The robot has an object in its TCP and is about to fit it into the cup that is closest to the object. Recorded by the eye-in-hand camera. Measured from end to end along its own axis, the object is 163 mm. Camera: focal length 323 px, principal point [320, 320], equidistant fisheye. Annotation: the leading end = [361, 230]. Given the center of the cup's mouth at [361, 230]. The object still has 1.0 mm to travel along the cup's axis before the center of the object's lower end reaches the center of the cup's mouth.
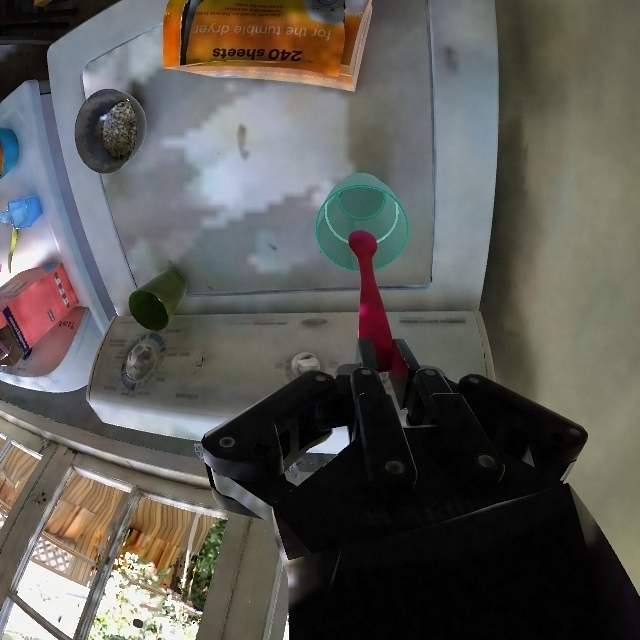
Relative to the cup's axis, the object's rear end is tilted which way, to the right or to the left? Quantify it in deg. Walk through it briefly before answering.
Leading end at [361, 230]
50 mm back along its center line: [365, 258]
If it were straight, that would be at [361, 252]
The difference has a component of 4.0 px to the right
At about 1.28 px/mm, that's 4.0 / 1.28 = 3.1 mm
Its rear end leans asin(3.1 / 50) = 4° that way, so its leading end points to the left
=> right, 4 degrees

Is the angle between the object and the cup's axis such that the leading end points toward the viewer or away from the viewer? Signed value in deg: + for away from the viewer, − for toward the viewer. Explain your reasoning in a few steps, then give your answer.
Leading end at [361, 230]
50 mm back along its center line: [365, 258]
If it were straight, that would be at [361, 252]
The difference has a component of 6.8 px away from the viewer
At about 1.16 px/mm, that's 6.8 / 1.16 = 5.9 mm
Its rear end leans asin(5.9 / 50) = 7° that way, so its leading end points toward the viewer
=> -7
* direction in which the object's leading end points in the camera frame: [0.05, -0.67, 0.74]
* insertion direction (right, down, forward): [0.12, -0.57, 0.81]
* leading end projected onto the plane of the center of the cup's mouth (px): [361, 230]
